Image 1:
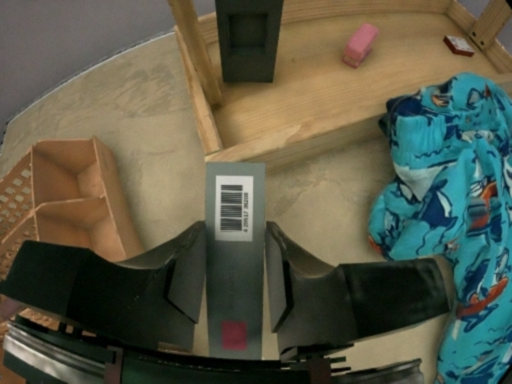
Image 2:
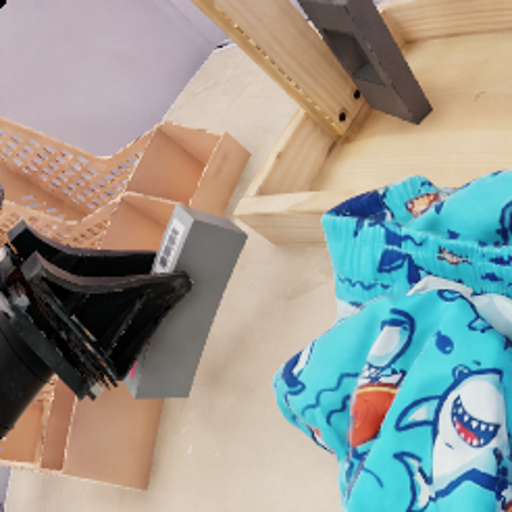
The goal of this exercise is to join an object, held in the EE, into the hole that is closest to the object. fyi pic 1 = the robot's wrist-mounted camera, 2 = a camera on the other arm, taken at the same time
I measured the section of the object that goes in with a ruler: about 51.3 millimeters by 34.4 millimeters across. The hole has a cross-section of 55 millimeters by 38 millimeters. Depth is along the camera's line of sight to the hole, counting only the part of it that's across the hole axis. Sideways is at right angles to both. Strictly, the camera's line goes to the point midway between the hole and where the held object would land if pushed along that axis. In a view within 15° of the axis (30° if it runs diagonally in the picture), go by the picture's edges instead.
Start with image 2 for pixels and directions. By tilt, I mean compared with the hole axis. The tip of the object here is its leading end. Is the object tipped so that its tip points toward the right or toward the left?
Its tip points toward the left.
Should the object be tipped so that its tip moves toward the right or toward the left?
Its tip should move toward the right.
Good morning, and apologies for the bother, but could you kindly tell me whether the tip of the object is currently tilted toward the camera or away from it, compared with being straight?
Toward
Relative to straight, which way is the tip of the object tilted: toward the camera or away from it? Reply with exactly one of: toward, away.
toward
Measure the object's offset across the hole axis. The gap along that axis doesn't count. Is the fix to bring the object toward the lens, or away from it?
Toward the lens, 5.1 mm.
